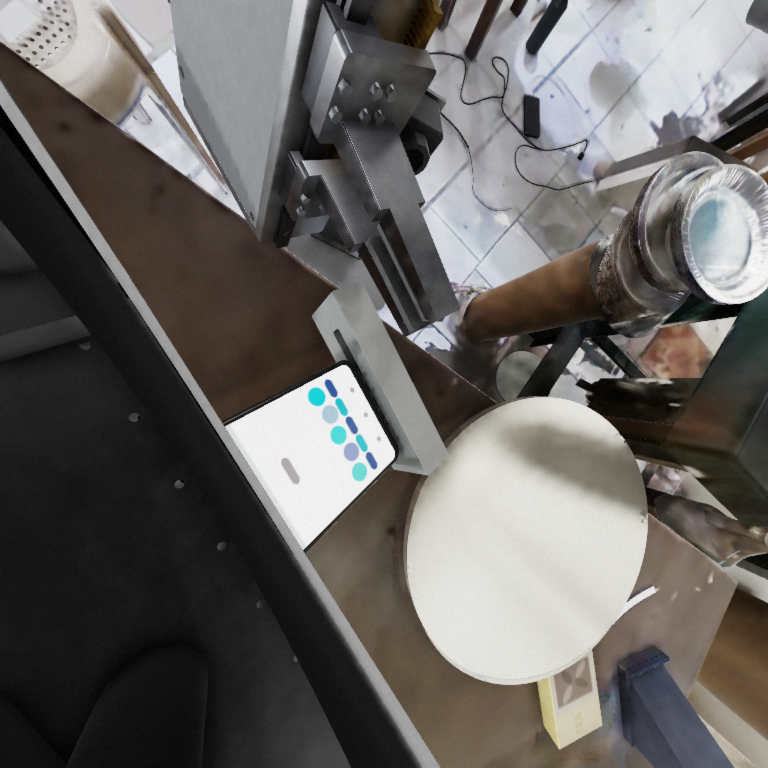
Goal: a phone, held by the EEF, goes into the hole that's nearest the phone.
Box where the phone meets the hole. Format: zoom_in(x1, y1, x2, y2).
zoom_in(220, 310, 470, 560)
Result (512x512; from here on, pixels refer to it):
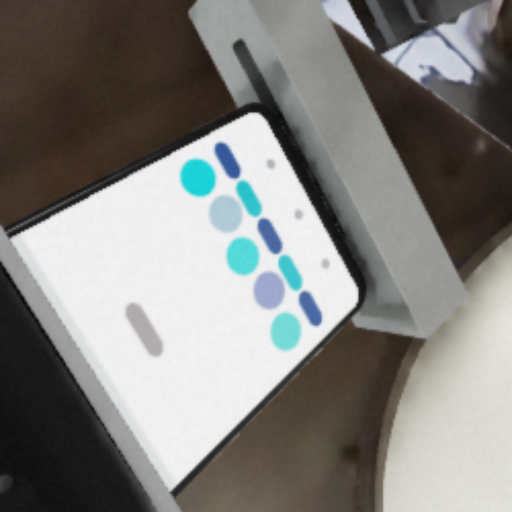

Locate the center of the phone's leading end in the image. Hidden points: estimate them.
x=316, y=198

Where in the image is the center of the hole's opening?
x=290, y=144

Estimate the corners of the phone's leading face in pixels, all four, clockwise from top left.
x=260, y=111, x=273, y=104, x=370, y=284, x=355, y=285

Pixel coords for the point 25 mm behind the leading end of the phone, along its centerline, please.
x=263, y=237

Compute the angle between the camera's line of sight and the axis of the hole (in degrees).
61

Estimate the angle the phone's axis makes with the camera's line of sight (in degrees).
53

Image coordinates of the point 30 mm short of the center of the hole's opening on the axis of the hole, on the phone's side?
x=218, y=186

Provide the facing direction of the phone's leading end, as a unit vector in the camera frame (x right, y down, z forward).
[0.62, -0.43, 0.66]

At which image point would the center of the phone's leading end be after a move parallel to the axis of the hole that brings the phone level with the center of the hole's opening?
x=323, y=193

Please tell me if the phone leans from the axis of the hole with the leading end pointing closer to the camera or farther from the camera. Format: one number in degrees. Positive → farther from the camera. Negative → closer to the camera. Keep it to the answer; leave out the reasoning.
8

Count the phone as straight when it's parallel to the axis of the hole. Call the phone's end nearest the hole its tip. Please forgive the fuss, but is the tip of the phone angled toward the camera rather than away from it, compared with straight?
No

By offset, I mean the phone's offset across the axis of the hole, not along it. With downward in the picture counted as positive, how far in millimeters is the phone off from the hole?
+20.2 mm

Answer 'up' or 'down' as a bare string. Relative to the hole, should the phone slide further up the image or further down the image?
up
